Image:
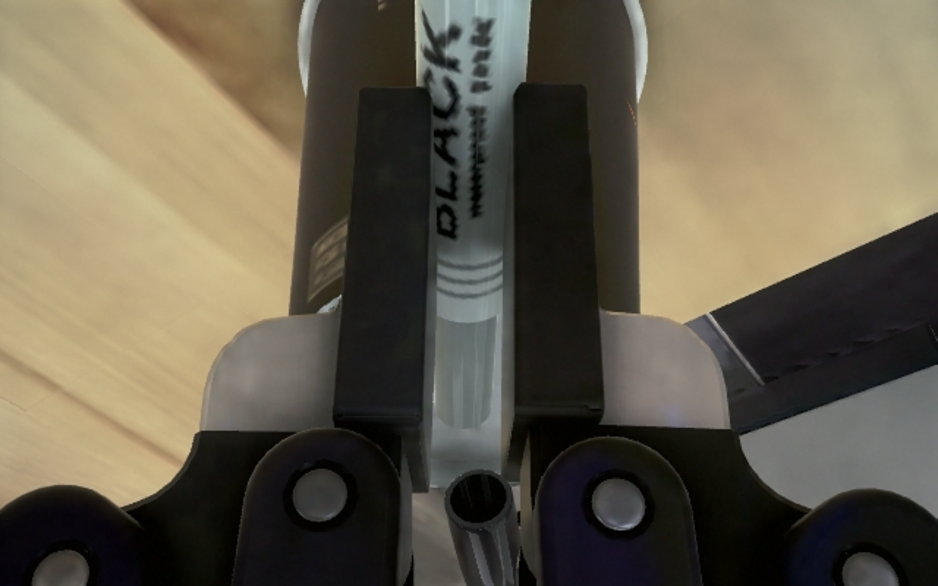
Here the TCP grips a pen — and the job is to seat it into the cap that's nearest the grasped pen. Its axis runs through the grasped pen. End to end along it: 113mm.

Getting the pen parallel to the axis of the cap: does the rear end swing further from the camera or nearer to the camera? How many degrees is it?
5° further
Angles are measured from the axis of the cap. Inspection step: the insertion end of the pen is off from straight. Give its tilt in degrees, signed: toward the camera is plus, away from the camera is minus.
-5°
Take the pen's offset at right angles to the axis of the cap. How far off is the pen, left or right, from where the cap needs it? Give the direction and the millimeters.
0.8 mm right
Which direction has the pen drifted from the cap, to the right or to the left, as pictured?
It has drifted to the right.
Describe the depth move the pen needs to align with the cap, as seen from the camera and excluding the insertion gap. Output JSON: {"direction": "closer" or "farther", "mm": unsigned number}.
{"direction": "farther", "mm": 3.1}
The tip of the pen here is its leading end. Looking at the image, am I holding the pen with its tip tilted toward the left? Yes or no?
Yes
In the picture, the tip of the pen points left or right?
left
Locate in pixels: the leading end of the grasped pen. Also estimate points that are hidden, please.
x=463, y=404
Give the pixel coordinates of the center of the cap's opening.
x=478, y=497
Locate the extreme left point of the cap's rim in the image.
x=450, y=504
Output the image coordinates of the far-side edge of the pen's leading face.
x=458, y=381
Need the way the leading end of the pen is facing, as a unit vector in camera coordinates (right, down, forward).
[-0.02, 0.68, 0.74]
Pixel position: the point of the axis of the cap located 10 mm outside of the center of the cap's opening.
x=471, y=466
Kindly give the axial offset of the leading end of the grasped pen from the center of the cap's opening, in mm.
30.6
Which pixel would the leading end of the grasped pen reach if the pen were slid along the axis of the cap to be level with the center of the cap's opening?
x=485, y=511
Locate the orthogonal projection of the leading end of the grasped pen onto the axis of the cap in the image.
x=455, y=391
